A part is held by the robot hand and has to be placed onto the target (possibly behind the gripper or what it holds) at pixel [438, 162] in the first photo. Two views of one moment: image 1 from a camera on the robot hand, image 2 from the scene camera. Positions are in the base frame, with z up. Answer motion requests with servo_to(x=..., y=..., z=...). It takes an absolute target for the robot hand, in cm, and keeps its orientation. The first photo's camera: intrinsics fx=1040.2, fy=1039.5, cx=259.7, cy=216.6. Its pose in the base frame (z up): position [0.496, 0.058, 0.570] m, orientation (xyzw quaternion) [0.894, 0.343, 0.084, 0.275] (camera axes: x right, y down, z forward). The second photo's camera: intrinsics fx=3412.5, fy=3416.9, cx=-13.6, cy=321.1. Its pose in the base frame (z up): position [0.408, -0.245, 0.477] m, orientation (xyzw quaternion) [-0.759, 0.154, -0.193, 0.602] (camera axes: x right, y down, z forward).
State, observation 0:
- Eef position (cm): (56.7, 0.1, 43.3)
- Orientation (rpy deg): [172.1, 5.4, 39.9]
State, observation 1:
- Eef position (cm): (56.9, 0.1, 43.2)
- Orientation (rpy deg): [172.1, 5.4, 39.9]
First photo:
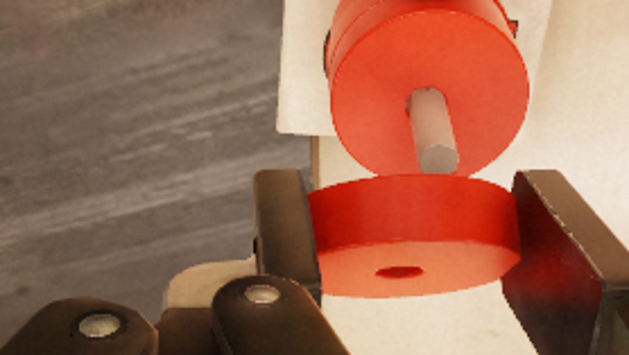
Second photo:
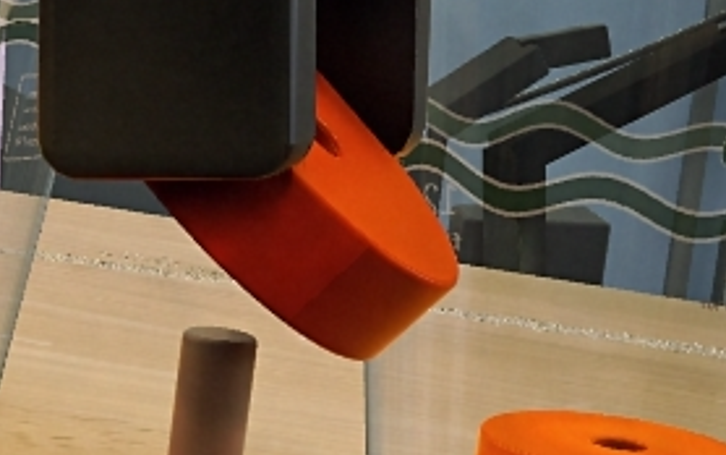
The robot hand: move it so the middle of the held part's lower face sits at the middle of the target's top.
servo_to(x=57.4, y=0.7, z=41.9)
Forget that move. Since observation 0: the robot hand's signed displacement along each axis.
(0.2, 0.0, -0.1)
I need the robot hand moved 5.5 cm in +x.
servo_to(x=62.4, y=0.1, z=43.2)
